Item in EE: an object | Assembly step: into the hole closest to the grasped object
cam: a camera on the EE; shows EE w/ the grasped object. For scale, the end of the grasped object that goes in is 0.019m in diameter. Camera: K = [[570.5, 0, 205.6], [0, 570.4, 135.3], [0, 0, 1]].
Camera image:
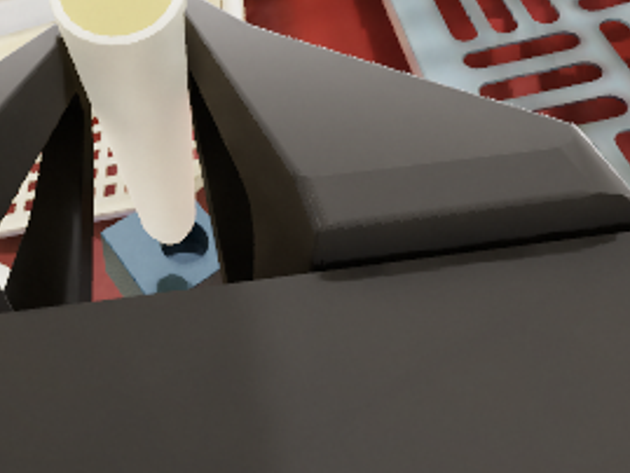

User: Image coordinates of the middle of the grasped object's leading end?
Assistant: [170, 224]
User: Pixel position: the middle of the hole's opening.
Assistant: [184, 241]
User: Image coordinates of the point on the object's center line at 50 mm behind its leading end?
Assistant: [161, 183]
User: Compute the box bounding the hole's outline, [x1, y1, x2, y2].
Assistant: [159, 219, 208, 264]
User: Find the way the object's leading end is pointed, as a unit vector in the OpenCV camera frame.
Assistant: [0.00, 0.39, 0.92]
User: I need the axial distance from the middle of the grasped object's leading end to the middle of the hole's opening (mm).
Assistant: 28.1 mm
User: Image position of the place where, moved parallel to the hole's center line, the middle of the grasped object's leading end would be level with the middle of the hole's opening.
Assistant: [168, 257]
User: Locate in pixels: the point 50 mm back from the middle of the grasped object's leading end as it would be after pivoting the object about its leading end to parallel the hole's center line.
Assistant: [175, 146]
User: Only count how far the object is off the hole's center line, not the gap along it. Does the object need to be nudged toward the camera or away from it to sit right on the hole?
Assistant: Away from it
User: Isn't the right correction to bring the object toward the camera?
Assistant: No
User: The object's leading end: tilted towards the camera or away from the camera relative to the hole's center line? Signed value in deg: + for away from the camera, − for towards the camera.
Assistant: +15
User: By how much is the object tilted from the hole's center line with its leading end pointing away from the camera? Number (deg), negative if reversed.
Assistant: +15
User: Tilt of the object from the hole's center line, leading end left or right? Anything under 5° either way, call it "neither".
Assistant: neither
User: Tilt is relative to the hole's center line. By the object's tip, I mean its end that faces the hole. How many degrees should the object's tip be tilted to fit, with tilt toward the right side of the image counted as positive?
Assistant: -4°
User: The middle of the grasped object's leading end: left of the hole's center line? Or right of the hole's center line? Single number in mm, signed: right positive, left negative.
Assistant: -6.0
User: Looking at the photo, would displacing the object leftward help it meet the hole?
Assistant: No
